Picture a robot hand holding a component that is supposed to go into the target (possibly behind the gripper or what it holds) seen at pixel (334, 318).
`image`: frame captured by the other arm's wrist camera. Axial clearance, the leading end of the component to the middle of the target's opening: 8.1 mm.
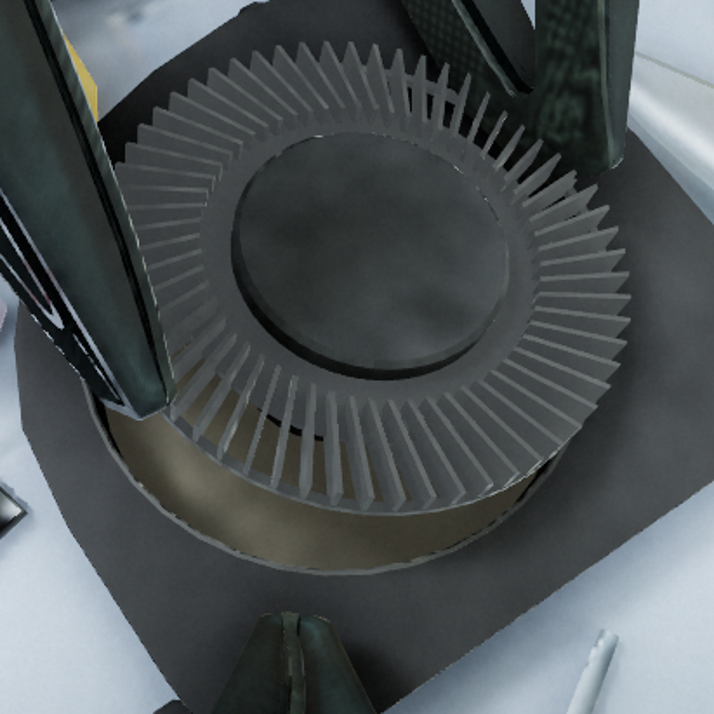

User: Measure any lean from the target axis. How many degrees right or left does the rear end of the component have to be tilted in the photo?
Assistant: 8° left.
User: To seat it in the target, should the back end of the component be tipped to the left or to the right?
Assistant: left
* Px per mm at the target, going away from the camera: 7.5
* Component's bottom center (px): (364, 265)
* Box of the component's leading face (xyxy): [99, 68, 613, 515]
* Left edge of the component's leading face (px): (105, 216)
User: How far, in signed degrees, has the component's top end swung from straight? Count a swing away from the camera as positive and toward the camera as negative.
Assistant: +5°
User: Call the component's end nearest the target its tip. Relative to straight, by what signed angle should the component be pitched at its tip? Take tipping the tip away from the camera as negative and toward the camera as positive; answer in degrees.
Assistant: -5°
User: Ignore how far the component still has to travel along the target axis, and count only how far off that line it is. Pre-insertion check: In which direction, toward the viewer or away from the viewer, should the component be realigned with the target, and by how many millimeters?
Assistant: Toward the viewer, 3.1 mm
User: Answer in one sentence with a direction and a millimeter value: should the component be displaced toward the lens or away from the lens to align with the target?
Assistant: It should be displaced 3.1 mm toward the lens.
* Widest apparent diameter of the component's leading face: 525 px
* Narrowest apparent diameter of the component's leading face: 432 px
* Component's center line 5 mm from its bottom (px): (374, 241)
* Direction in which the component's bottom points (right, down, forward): [-0.15, 0.45, 0.88]
